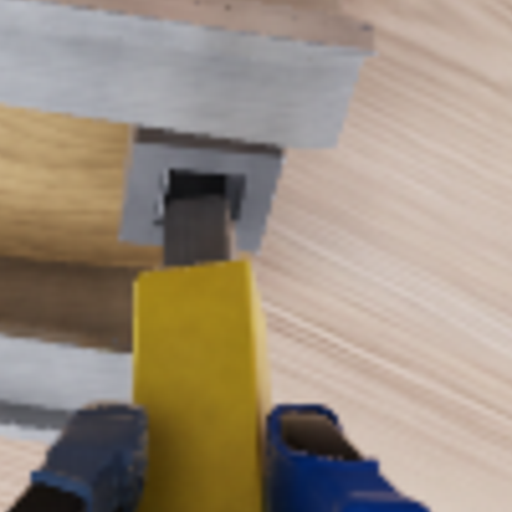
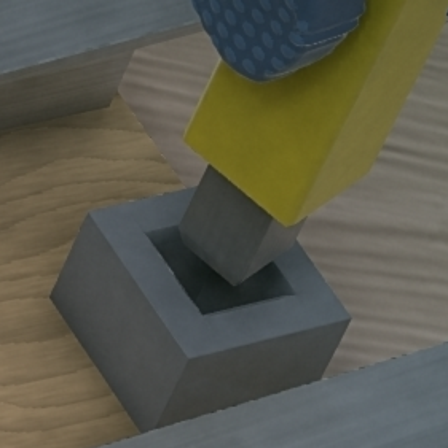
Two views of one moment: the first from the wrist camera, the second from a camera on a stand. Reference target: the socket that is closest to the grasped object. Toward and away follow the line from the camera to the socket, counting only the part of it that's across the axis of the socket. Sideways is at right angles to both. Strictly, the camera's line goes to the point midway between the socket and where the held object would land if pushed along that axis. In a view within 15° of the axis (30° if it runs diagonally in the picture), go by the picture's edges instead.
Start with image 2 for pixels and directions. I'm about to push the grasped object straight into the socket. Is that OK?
No. Turn the grasped object 19° clockwise, as seen from its rear end. Then push it straight in.
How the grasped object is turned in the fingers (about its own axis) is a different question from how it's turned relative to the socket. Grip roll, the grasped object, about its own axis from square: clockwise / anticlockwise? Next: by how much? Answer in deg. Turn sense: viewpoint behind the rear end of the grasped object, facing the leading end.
anticlockwise, 14°
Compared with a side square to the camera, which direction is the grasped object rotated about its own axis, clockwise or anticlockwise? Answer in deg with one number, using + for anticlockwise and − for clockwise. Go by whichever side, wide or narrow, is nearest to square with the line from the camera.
-20
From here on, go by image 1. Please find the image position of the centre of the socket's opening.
x=199, y=201
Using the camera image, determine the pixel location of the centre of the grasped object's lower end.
x=200, y=213
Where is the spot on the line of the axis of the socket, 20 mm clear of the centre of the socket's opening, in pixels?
x=200, y=289
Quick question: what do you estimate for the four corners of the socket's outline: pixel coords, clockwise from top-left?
x=165, y=170, x=245, y=178, x=232, y=231, x=155, y=224
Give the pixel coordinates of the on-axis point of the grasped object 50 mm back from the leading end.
x=205, y=471
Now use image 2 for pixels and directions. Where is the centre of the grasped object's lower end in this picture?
x=228, y=250
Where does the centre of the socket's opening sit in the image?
x=220, y=263
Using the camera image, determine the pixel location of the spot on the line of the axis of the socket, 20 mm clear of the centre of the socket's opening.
x=267, y=165
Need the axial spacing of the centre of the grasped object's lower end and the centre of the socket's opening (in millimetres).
3 mm
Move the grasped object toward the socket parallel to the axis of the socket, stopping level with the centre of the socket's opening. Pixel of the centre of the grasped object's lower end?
x=221, y=264
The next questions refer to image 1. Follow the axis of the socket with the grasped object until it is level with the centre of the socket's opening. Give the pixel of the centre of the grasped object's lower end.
x=199, y=202
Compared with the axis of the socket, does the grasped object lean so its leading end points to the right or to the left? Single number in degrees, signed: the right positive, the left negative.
0
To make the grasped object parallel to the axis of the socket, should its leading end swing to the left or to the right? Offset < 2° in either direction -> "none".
none
